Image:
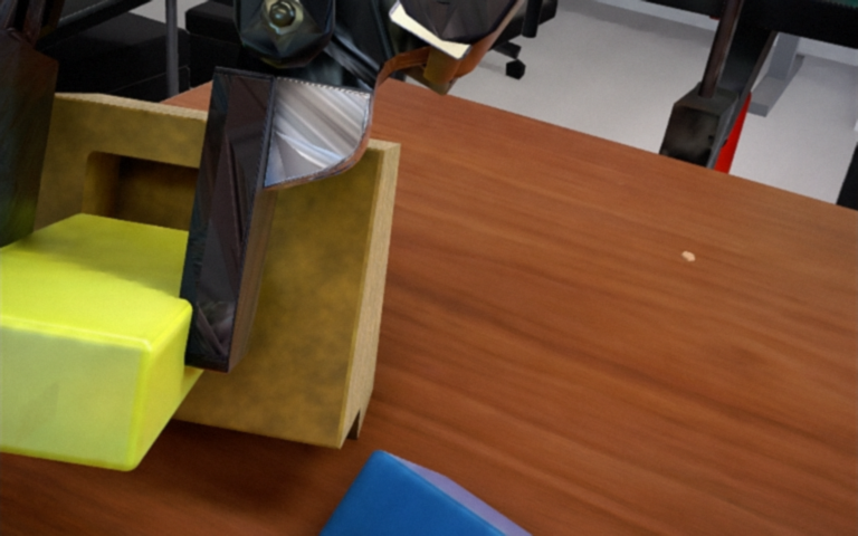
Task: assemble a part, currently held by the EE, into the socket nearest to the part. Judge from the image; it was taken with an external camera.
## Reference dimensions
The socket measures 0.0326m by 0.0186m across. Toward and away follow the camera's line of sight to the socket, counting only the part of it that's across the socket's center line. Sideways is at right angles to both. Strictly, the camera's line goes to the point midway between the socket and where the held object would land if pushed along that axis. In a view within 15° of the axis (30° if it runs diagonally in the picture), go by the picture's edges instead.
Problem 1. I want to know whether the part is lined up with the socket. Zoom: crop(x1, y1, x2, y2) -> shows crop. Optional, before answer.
crop(0, 80, 400, 480)
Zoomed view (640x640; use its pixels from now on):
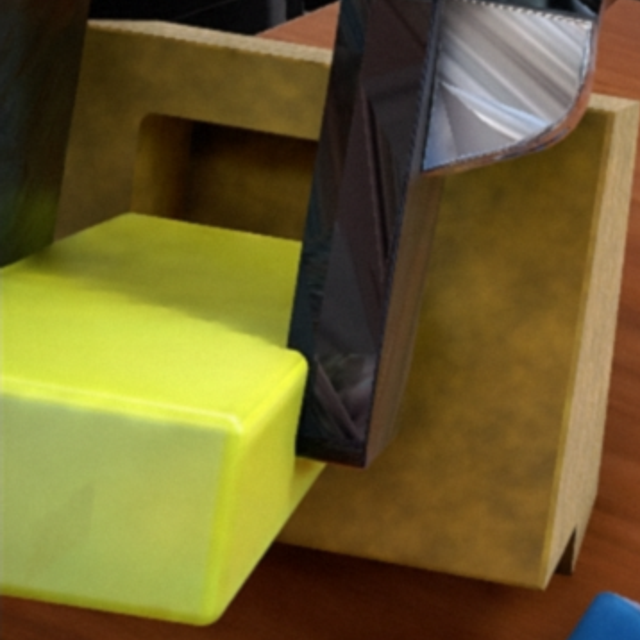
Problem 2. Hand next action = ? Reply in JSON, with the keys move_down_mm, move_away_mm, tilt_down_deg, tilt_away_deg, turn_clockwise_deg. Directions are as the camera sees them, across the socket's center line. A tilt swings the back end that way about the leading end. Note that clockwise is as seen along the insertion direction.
{"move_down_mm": -6.7, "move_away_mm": -4.3, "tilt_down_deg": -4, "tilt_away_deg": 5, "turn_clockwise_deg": -1}
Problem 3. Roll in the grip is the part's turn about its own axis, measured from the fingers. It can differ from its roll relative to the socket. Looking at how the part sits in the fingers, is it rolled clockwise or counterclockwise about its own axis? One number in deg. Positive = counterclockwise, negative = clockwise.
0
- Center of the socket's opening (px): [278, 222]
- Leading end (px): [253, 303]
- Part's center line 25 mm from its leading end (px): [175, 363]
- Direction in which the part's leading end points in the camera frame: [-0.01, -0.21, 0.98]
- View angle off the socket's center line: 21 deg
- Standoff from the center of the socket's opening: 4.7 mm
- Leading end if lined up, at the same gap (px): [262, 228]
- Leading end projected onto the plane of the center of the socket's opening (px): [269, 295]
